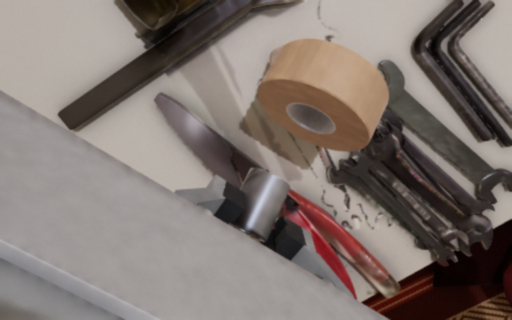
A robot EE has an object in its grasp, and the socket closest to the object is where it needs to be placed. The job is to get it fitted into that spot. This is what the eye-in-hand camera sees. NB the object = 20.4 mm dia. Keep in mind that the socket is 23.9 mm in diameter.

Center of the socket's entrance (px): (310, 119)
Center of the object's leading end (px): (270, 177)
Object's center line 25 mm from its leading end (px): (246, 228)
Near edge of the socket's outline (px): (315, 108)
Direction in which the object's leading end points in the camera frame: [0.43, -0.87, 0.25]
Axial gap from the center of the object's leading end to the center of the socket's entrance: 34 mm
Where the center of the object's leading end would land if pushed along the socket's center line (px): (303, 116)

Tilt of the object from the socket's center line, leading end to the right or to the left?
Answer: Left

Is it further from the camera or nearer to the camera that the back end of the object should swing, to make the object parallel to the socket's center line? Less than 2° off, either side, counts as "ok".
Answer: ok

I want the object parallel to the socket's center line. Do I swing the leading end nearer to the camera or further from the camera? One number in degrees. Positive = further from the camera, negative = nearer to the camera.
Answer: 0
